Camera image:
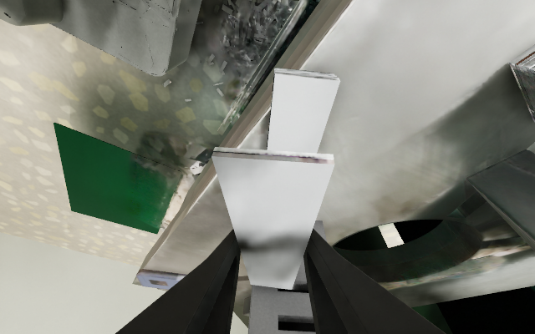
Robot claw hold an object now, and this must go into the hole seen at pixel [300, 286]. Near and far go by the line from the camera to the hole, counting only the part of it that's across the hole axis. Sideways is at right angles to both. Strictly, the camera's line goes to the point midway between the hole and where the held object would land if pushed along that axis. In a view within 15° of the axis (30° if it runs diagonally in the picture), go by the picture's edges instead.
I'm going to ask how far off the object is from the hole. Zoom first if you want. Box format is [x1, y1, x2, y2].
[210, 130, 410, 330]
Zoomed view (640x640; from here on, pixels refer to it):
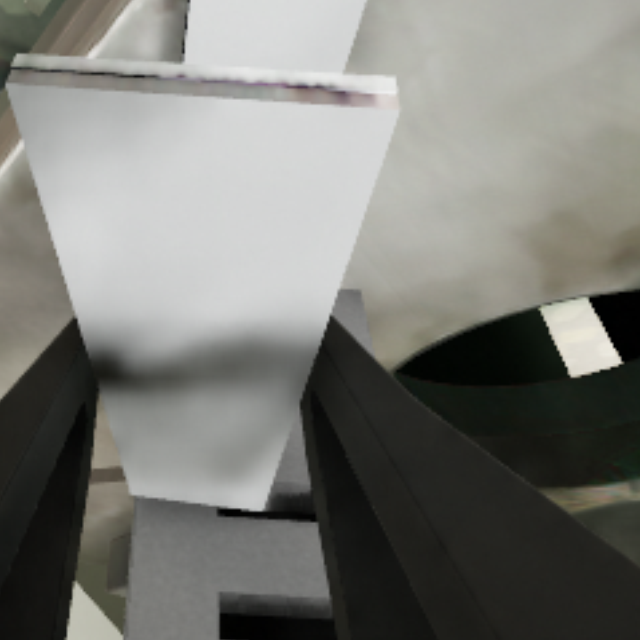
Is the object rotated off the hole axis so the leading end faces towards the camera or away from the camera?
away
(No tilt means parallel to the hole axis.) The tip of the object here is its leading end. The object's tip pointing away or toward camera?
away
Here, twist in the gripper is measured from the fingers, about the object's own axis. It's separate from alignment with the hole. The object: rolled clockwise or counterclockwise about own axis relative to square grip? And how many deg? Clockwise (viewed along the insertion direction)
6.3° clockwise
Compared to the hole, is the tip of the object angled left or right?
Right.
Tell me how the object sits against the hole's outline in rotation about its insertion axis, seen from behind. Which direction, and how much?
Clockwise, 4.5 degrees
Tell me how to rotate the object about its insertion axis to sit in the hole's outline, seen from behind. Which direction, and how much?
Counterclockwise, 4.5 degrees
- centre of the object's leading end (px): (196, 494)
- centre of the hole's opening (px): (291, 501)
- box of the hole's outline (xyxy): [217, 478, 367, 525]
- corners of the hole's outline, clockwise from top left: (217, 478), (361, 487), (367, 525), (217, 516)
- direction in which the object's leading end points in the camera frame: [0.01, 0.70, 0.71]
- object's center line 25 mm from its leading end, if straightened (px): (206, 461)
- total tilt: 6.8°
